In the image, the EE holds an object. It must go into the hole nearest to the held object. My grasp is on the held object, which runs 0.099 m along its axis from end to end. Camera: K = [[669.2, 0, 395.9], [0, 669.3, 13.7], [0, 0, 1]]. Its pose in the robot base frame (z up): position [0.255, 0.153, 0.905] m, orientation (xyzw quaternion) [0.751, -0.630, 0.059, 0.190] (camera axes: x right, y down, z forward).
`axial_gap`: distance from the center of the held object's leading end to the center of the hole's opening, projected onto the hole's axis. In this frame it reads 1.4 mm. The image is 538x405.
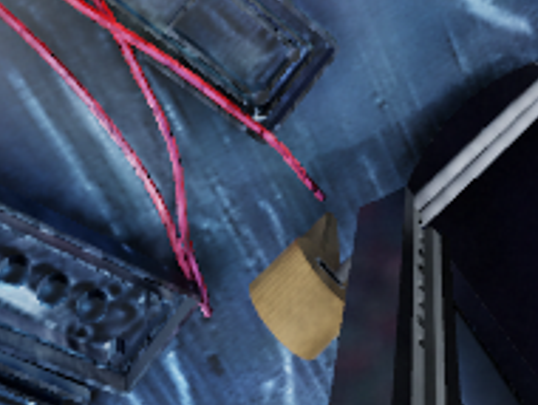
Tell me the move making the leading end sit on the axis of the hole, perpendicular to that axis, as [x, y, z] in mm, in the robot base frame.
[1.0, 1.3, -3.7]
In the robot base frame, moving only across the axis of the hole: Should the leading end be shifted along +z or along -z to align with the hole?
-z
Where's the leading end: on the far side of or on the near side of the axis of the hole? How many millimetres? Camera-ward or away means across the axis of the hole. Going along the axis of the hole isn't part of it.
Hard to tell from this view: probably between 5.0 mm to the near side and 7.0 mm to the far side. I'd look again from closer, or from another side.
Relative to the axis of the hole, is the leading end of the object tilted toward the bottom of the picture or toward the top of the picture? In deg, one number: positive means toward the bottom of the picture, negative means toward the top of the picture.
-1
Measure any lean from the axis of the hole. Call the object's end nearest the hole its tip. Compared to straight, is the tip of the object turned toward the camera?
No
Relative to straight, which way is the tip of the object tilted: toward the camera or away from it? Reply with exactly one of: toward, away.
away
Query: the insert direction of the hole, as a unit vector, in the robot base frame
[-0.79, 0.61, 0.00]
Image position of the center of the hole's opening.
x=330, y=272
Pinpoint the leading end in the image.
x=343, y=282
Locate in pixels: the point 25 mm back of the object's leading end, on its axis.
x=424, y=204
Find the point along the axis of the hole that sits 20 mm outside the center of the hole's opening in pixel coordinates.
x=393, y=210
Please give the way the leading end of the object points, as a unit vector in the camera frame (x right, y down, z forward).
[-0.73, 0.69, -0.02]
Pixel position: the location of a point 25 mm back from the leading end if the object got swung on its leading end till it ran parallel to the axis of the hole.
x=423, y=202
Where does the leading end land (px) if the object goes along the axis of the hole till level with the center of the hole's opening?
x=338, y=286
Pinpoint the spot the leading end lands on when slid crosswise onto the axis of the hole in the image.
x=334, y=268
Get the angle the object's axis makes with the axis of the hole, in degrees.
5
